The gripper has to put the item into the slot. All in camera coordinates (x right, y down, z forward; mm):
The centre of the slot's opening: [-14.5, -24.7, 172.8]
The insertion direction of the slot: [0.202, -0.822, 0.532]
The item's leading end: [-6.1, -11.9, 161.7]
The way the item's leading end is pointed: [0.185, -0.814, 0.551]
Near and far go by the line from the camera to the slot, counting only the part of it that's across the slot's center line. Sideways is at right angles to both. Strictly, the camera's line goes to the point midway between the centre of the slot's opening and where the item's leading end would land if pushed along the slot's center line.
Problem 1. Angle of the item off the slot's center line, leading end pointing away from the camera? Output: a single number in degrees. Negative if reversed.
1.4
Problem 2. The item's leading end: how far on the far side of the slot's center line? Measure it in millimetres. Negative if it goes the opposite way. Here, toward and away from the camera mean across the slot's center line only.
-5.0
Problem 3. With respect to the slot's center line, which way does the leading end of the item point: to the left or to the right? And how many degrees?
left, 0.7°
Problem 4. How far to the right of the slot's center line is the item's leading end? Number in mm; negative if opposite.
10.7
